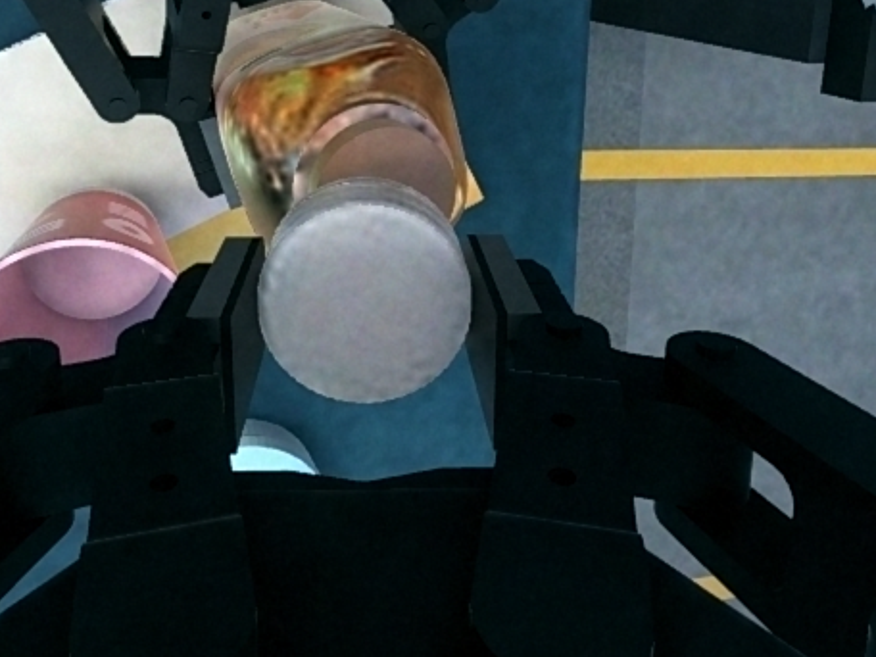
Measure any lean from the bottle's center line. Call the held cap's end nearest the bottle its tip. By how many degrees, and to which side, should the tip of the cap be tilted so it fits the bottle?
12° to the left

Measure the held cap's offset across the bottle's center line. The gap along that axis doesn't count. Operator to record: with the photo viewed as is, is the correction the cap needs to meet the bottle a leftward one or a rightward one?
Rightward

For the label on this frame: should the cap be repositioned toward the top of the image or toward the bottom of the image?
Top
